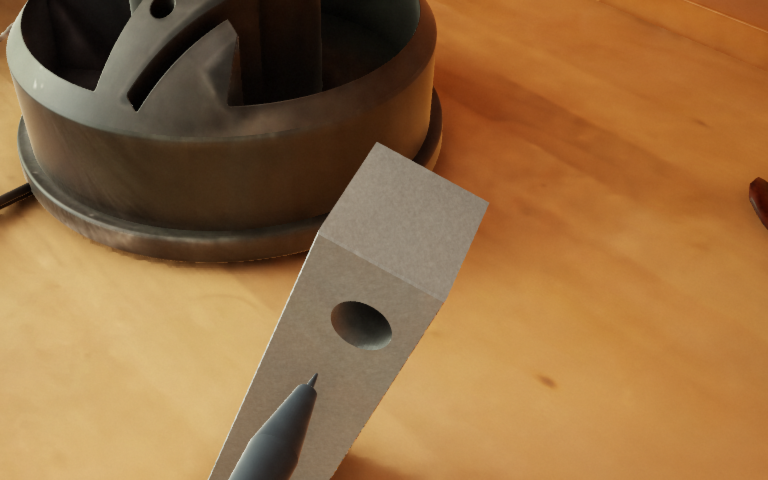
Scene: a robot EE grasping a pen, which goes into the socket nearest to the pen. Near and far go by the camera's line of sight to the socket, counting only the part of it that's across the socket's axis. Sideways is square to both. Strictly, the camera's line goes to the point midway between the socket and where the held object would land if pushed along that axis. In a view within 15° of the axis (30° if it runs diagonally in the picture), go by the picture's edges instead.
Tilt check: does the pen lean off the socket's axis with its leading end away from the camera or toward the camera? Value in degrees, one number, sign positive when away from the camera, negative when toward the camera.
4.2
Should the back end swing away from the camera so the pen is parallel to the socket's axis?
yes
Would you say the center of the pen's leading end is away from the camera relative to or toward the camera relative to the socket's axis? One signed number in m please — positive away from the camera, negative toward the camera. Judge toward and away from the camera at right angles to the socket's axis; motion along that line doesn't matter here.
-0.0015
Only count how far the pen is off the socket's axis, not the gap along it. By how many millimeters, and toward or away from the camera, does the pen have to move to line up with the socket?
1.5 mm away from the camera.
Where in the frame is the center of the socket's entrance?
[361, 326]
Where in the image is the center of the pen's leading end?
[317, 373]
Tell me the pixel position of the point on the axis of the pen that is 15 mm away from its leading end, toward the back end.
[285, 432]
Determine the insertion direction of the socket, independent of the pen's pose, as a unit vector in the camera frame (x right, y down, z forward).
[0.34, -0.60, 0.72]
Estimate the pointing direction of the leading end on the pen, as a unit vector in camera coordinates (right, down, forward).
[0.31, -0.56, 0.77]
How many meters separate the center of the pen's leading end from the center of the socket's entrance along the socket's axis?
0.0165 m
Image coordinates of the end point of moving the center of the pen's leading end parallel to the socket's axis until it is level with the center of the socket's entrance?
[349, 314]
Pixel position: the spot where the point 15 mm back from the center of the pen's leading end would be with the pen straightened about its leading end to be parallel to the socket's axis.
[282, 435]
